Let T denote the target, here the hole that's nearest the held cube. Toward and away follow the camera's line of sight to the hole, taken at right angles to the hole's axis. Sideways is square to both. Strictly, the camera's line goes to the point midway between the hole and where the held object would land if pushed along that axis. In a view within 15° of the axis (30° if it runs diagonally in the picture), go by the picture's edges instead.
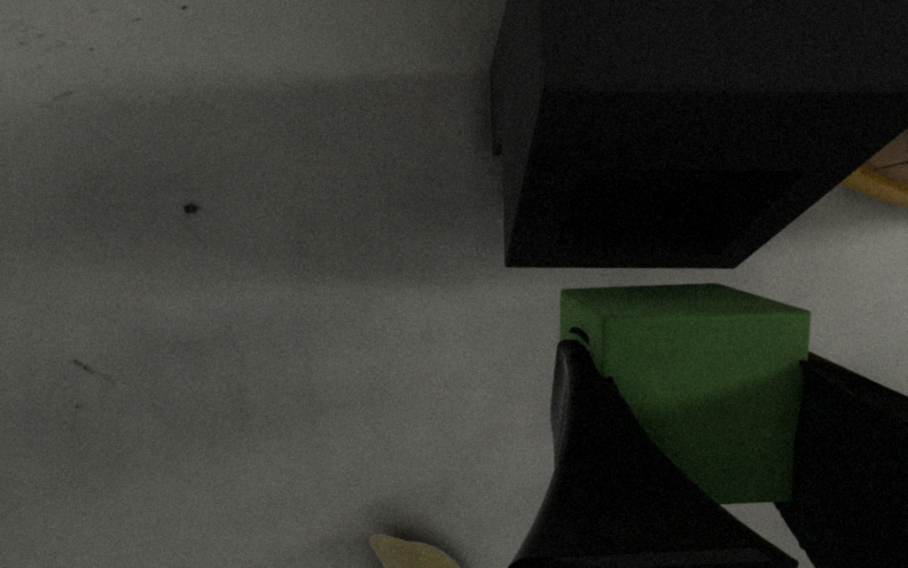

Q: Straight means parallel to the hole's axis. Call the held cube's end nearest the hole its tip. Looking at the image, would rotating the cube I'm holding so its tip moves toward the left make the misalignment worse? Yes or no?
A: No

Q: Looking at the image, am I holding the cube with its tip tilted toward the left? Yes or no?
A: No

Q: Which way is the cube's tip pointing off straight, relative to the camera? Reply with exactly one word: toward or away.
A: toward

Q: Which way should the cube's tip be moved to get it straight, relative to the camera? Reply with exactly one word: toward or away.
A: away
